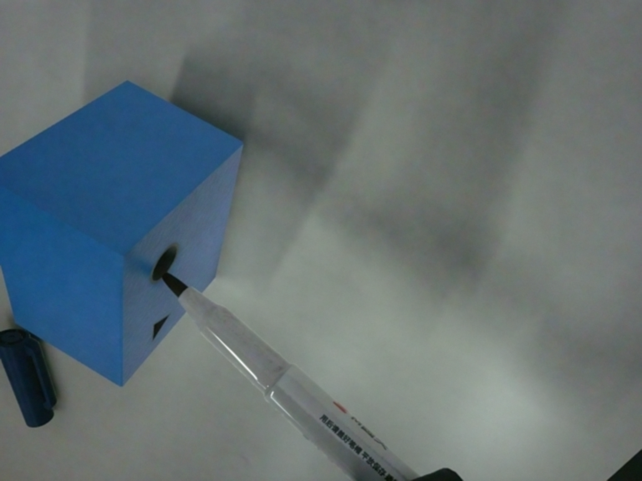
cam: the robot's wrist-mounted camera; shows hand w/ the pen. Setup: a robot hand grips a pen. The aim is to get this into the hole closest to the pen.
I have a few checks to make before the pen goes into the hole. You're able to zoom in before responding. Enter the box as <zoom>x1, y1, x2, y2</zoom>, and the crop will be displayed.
<zoom>120, 230, 280, 390</zoom>
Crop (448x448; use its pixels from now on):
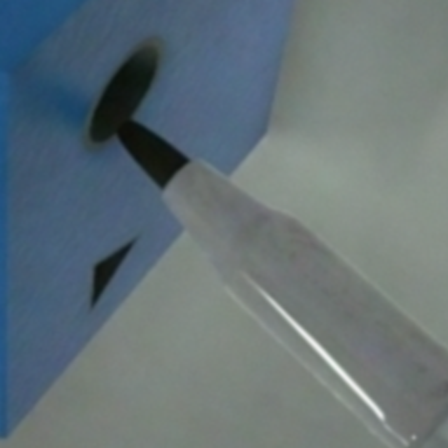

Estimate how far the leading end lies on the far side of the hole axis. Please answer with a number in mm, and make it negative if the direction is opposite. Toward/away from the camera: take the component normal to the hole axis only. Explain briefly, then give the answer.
Leading end at [120, 124], hole at [124, 94]
Gap along the axis ≈ 0.2 mm
Pushed straight in, it lands at [119, 123]
Its miss has a component of 10.9 px away from the camera
Scale that way ≈ 4.04 px/mm
Offset = 10.9 / 4.04 = 2.7 mm
=> 2.7

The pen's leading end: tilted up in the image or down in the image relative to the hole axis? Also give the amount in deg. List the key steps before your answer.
Leading end at [120, 124]
30 mm back along its center line: [389, 370]
If it were straight, that would be at [436, 305]
The difference has a component of 79.7 px down in the image
At about 12.82 px/mm, that's 79.7 / 12.82 = 6.2 mm
Its rear end leans asin(6.2 / 30) = 12° that way, so its leading end points up in the image
=> Up, 12 deg

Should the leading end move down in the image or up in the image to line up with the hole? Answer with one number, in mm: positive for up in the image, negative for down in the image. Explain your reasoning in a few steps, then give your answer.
Leading end at [120, 124], hole at [124, 94]
Gap along the axis ≈ 0.2 mm
Pushed straight in, it lands at [119, 123]
Its miss has a component of 28.0 px down in the image
Scale that way ≈ 12.48 px/mm
Offset = 28.0 / 12.48 = 2.2 mm
=> 2.2

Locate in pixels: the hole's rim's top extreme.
[155, 46]

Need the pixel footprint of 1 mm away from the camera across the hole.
4.1

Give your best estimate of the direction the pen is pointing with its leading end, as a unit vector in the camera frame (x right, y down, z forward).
[-0.75, -0.64, 0.14]
